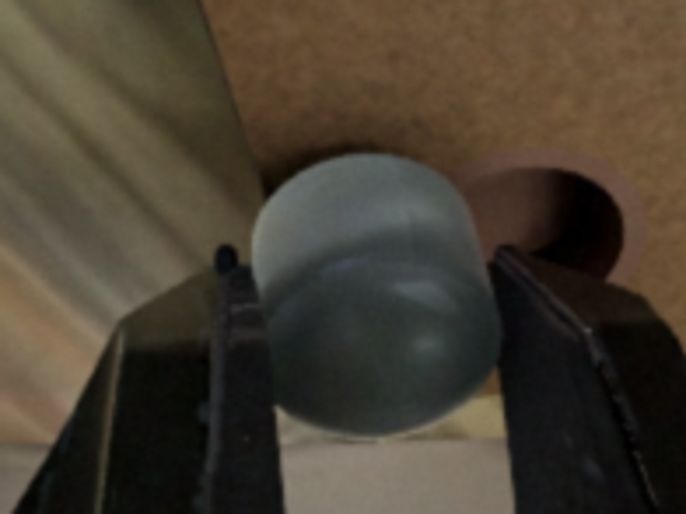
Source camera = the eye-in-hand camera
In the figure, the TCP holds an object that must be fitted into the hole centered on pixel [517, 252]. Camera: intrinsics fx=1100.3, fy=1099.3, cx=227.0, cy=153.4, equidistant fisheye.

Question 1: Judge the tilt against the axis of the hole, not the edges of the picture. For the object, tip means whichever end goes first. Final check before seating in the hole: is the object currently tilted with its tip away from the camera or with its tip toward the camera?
It is tilted with its tip 6.8° away from the camera.
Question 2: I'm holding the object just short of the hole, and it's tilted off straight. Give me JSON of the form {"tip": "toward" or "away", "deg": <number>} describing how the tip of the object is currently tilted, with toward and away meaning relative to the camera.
{"tip": "away", "deg": 6.8}
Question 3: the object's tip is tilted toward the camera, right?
no
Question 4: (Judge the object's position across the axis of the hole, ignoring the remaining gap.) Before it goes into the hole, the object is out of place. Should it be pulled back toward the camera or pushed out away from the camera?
Pushed out
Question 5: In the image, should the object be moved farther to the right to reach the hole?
Yes
